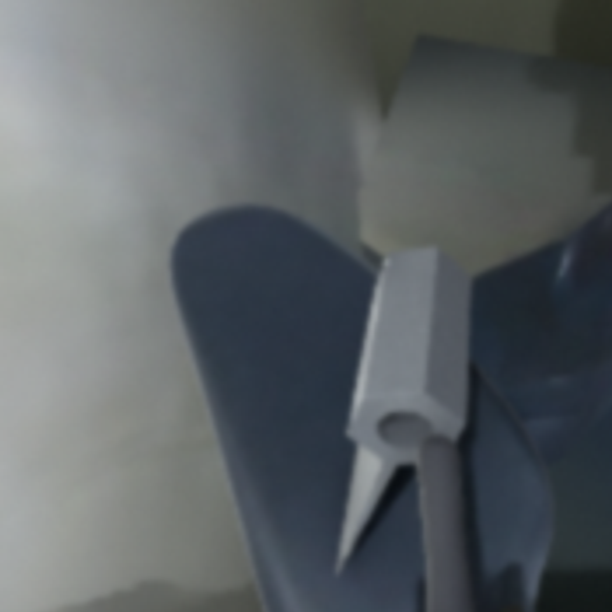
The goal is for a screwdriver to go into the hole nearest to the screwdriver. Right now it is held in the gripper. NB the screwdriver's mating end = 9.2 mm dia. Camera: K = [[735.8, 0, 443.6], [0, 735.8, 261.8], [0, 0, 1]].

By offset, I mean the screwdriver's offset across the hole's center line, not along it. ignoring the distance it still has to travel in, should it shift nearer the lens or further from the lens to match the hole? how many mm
further from the lens, 2.9 mm
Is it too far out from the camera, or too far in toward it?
Too far in toward the camera, 2.9 mm.
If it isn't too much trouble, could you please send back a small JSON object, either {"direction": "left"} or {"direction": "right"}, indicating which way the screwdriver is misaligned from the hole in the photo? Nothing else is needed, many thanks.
{"direction": "right"}
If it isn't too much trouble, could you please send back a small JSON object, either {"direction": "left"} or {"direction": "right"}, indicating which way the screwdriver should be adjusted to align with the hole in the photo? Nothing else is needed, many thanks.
{"direction": "left"}
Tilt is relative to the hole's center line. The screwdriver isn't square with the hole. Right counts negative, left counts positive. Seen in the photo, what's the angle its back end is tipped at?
-7°
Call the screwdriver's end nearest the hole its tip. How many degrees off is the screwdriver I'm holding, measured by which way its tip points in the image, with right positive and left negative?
-7°
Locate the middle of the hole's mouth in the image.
(405, 430)
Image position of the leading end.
(436, 440)
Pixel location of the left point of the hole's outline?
(376, 428)
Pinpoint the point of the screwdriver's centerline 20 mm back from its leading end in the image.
(443, 523)
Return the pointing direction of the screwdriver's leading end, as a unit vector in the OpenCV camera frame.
[-0.07, -0.62, 0.78]
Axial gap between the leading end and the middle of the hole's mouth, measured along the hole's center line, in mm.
4.3 mm
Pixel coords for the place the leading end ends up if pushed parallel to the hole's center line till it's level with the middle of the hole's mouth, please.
(437, 425)
